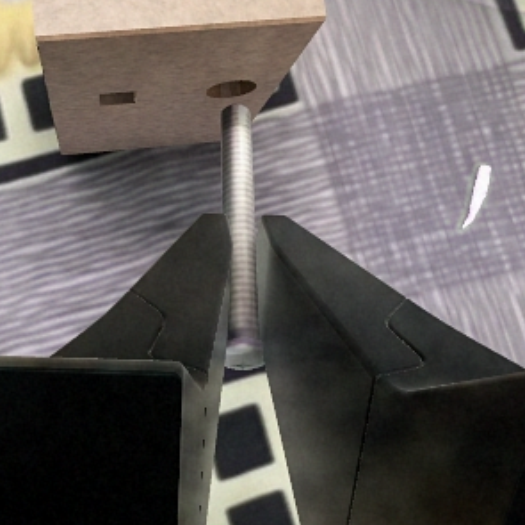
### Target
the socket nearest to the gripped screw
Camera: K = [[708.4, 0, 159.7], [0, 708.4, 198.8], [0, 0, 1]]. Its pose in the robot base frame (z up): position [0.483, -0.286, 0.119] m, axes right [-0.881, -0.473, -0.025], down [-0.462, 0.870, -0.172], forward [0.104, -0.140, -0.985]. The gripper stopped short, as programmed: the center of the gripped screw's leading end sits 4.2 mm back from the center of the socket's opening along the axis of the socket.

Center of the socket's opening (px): [231, 89]
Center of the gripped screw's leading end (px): [235, 110]
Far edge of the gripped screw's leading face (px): [235, 120]
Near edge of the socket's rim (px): [229, 81]
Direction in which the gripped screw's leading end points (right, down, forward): [0.03, -0.85, 0.53]
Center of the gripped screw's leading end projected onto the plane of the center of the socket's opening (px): [232, 89]
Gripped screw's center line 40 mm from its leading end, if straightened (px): [264, 328]
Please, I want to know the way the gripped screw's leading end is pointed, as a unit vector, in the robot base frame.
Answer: [0.42, -0.83, -0.38]
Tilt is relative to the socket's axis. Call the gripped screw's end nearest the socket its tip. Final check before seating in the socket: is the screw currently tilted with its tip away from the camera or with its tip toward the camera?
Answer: It is tilted with its tip 23° away from the camera.
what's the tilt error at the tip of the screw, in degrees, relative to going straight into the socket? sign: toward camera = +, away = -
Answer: -23°
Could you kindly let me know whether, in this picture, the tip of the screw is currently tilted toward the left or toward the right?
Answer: The tip is tilted toward the right.
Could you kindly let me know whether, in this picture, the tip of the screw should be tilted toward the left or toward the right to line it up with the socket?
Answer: The tip should be tilted toward the left.
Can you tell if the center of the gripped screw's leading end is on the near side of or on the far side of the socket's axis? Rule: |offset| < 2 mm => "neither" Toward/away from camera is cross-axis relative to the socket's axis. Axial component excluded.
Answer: neither
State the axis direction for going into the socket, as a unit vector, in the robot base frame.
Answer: [0.57, -0.82, 0.00]
